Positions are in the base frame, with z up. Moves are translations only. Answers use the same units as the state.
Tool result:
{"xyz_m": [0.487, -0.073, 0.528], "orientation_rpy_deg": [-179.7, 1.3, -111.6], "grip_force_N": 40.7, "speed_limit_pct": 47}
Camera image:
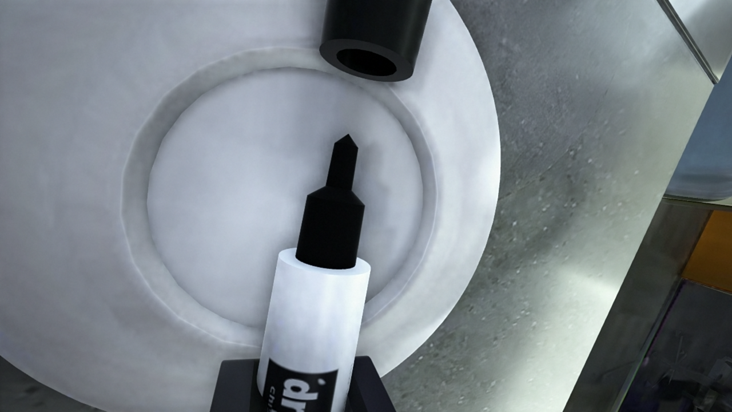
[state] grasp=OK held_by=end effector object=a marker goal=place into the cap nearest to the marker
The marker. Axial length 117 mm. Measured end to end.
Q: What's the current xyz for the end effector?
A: [0.487, -0.073, 0.528]
